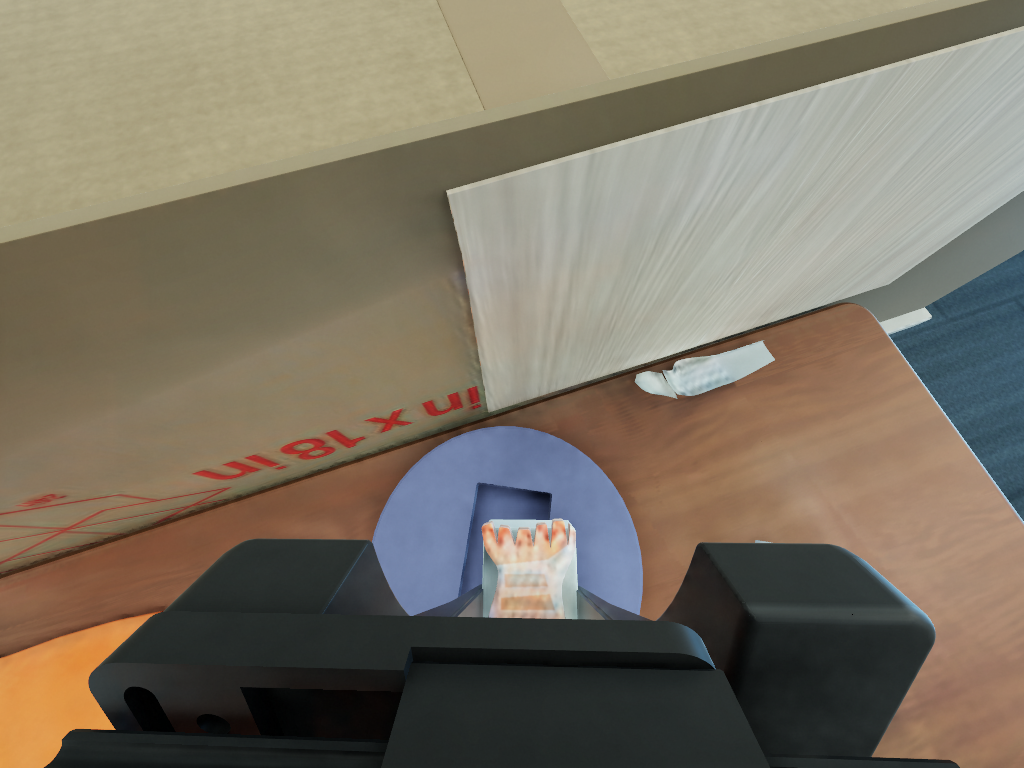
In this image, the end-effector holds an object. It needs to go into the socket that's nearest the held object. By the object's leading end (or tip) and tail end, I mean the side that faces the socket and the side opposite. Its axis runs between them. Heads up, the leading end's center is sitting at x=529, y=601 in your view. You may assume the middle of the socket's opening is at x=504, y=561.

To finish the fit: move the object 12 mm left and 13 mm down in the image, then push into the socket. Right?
Not yet. That move goes the wrong way. Swing the object's tail end 5° up in the image, pivoting on its leading end. Twist it 8° clockwise, as seen from its tail end. Move the object 12 mm left and 13 mm up in the image. Then guide it straight in.
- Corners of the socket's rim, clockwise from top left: x=476, y=482, x=552, y=493, x=536, y=653, x=451, y=638
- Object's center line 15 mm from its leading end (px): x=529, y=616
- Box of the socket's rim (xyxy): [451, 482, 552, 653]
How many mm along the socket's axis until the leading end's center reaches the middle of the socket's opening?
Unclear from nearly end-on: about 14 to 34 mm. A side view would help.
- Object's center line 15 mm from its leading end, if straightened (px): x=531, y=612
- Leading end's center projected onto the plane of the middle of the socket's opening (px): x=528, y=591
